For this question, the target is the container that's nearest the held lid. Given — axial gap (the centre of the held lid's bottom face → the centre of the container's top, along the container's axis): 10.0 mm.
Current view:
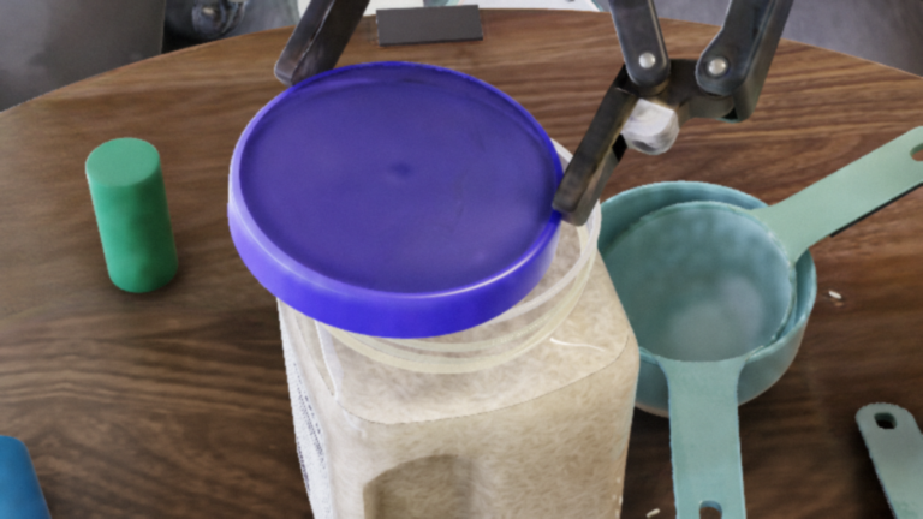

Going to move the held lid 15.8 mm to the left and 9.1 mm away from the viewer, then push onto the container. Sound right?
Not yet. That move goes the wrong way. Swing the held lid's rear end 5° to the left and 2° away from the viewer, pivoting on its lower end. Move the held lid 15.8 mm to the right and 9.1 mm away from the viewer. Then slide it straight on.
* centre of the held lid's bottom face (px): [395, 209]
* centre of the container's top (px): [450, 210]
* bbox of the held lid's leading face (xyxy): [228, 96, 559, 339]
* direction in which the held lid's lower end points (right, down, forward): [-0.08, 0.65, 0.75]
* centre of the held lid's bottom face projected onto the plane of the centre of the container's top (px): [396, 234]
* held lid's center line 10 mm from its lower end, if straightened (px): [394, 184]
